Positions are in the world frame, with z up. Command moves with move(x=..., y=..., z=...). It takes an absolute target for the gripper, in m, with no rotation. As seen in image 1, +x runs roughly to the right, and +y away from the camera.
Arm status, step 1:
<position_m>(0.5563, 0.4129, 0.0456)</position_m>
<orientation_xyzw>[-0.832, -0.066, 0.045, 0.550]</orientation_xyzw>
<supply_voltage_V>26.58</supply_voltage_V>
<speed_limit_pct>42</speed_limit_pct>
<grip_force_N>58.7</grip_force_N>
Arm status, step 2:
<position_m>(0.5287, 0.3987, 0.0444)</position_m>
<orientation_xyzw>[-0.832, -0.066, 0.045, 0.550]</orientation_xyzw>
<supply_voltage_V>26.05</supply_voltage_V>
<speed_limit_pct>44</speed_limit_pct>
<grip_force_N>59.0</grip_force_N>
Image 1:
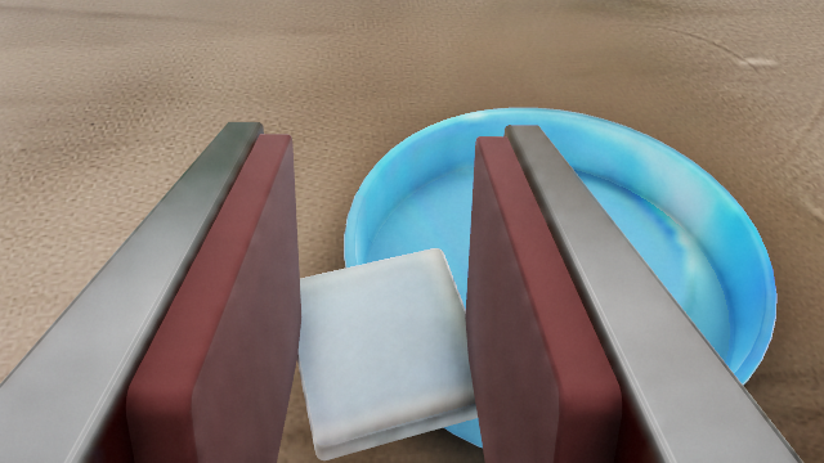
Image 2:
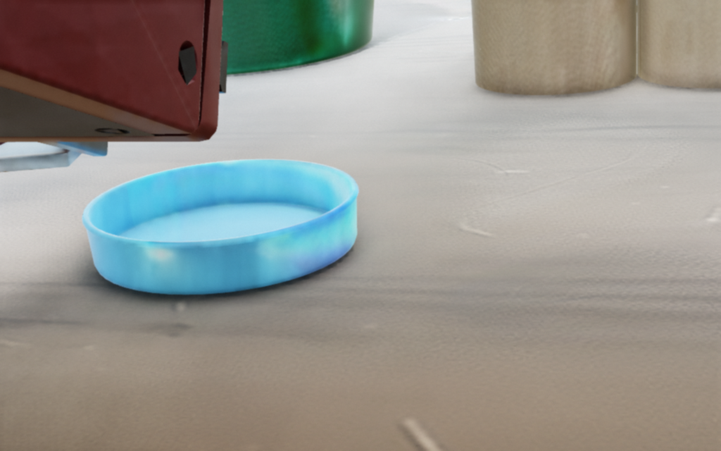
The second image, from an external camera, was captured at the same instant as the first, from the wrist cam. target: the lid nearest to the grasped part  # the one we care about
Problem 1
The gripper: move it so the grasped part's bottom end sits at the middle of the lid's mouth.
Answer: move(x=0.5501, y=0.4360, z=0.0250)
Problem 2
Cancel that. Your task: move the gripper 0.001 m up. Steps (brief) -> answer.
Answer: Now at (0.5287, 0.3987, 0.0444)
Move by (0.0000, 0.0000, 0.0010)
x: 0.5287 + 0.0000 = 0.5287
y: 0.3987 + 0.0000 = 0.3987
z: 0.0444 + 0.0010 = 0.0454
So: move(x=0.5287, y=0.3987, z=0.0454)
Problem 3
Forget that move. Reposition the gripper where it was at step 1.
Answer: move(x=0.5563, y=0.4129, z=0.0456)
